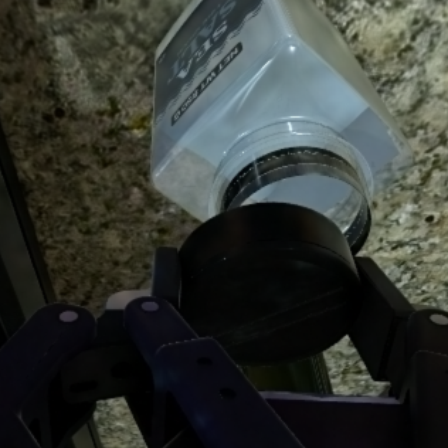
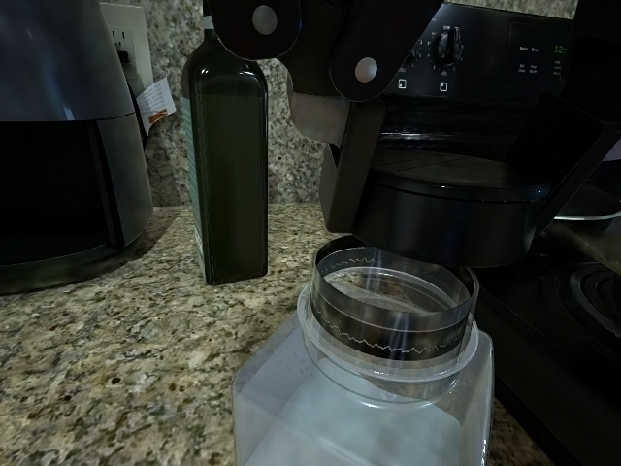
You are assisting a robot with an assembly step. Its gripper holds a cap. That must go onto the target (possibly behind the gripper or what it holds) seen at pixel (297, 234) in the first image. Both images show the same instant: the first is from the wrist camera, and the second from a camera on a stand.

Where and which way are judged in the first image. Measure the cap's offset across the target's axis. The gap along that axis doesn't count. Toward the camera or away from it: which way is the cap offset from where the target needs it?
Away
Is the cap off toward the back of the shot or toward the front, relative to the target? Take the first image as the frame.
Toward the back
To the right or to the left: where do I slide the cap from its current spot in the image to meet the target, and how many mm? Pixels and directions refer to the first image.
To the right, 13.7 mm
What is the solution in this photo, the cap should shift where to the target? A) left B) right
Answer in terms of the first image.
B
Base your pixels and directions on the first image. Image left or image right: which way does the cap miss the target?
Image left
